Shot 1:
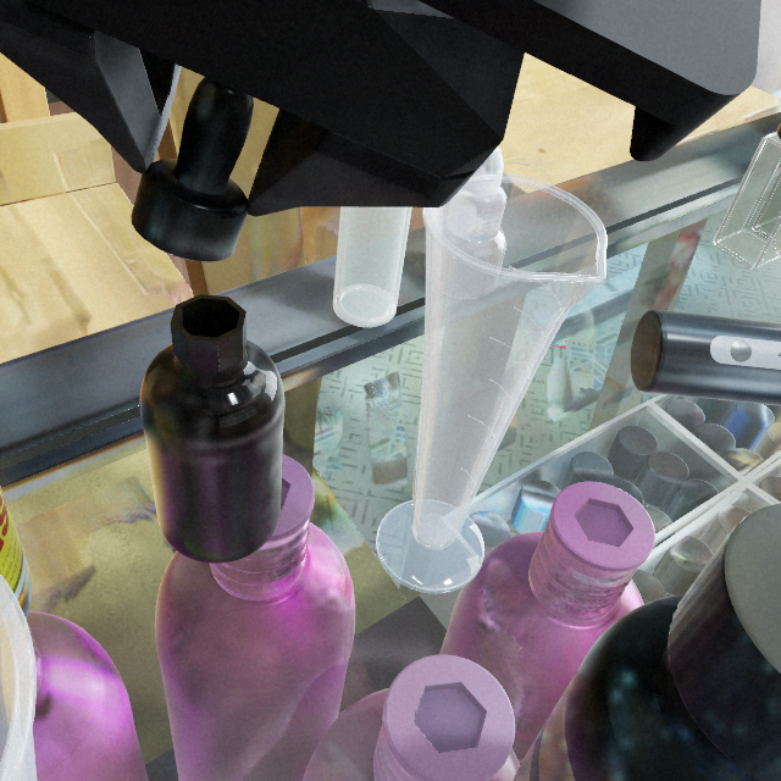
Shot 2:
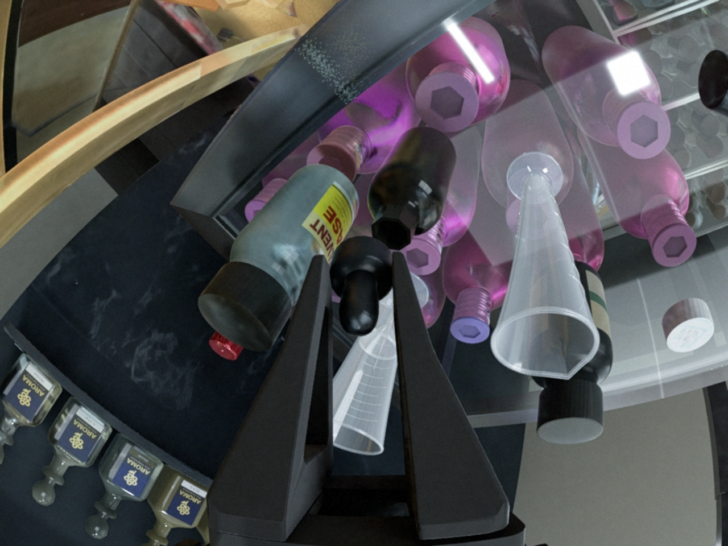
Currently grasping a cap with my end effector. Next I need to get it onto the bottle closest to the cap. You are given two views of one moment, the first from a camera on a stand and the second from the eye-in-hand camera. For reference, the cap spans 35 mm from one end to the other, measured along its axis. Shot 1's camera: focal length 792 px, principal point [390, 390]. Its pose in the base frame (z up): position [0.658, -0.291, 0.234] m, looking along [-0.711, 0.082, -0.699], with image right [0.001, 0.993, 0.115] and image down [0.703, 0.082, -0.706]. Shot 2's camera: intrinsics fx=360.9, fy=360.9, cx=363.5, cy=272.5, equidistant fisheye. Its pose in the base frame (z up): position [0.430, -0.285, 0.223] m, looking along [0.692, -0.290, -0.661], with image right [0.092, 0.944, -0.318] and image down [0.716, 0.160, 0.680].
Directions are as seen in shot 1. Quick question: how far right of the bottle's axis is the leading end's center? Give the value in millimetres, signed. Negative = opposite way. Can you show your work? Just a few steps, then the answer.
Leading end at [182, 236], bottle at [208, 317]
Gap along the axis ≈ 19.9 mm
Pushed straight on, it lands at [188, 309]
Its miss has a component of 19.3 px left
Scale that way ≈ 4.5 px/mm
Offset = 19.3 / 4.5 = 4.3 mm
=> -4.3

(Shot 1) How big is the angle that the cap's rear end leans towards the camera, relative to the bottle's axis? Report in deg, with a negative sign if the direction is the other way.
-5

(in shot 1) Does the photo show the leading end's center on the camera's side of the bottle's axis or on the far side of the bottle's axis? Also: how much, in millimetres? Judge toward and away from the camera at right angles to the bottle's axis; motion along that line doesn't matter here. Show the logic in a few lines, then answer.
Shot 1: leading end at [182, 236], bottle at [208, 317]
Shot 2: leading end at [362, 261], bottle at [390, 234]
Let g be the gap along the axis, d the offset away from shot 1's camera, and s the offset to the right in shot 1
s ≈ -4.3 mm
In shot 1 it looks 17.3 mm out along the axis: 0.77 g + 0.64 d + 0.01 s = 17.3
In shot 2 it looks 12.8 mm out along the axis: 0.66 g - 0.63 d - 0.41 s = 12.8
Solving: g = 19.8 mm, d = 3.2 mm
=> Far side, 3.2 mm

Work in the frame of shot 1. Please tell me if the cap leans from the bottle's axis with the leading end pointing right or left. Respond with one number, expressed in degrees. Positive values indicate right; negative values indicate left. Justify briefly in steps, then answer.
Leading end at [182, 236]
30 mm back along its center line: [224, 102]
If it were straight, that would be at [172, 99]
The difference has a component of 52.2 px right
At about 5.45 px/mm, that's 52.2 / 5.45 = 9.6 mm
Its rear end leans asin(9.6 / 30) = 19° that way, so its leading end points left
=> -19
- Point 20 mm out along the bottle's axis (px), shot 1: [204, 243]
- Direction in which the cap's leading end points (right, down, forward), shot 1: [-0.40, 0.75, 0.53]
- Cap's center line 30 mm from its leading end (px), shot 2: [358, 317]
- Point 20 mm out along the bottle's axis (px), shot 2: [375, 267]
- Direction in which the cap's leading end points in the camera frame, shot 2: [0.04, -0.58, 0.82]
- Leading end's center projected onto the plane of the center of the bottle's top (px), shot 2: [378, 228]
